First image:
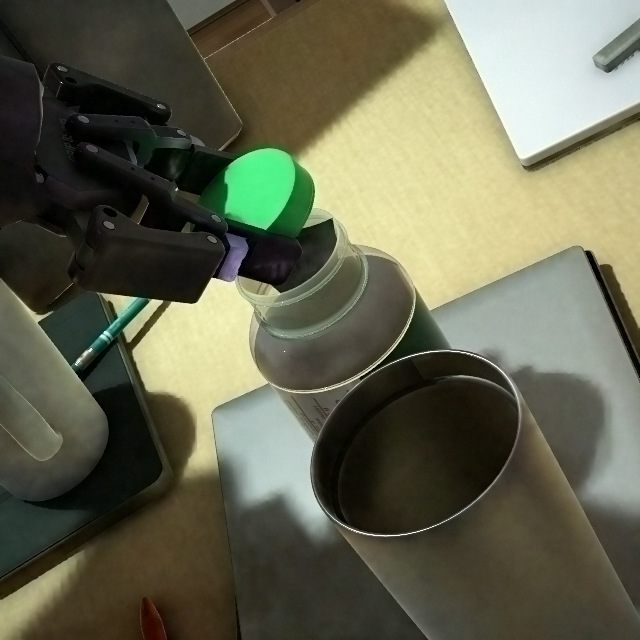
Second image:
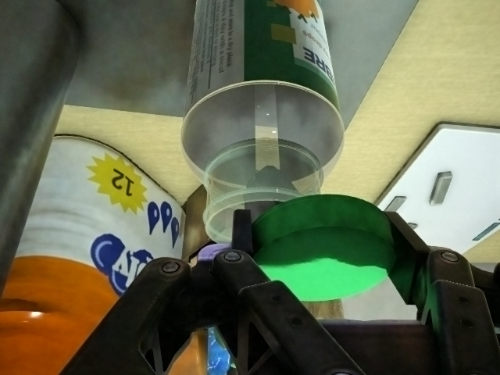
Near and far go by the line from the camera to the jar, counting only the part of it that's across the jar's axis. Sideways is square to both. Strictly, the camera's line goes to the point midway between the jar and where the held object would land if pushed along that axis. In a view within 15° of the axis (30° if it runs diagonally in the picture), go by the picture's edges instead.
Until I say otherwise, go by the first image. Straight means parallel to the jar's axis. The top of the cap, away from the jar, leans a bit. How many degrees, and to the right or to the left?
9° to the left

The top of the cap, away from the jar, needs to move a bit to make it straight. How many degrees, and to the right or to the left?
9° to the right

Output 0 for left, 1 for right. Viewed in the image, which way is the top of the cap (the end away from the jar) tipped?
0

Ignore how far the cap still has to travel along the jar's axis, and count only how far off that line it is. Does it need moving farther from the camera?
No.

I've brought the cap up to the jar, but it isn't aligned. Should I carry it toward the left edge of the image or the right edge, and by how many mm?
The right edge, 1.6 mm
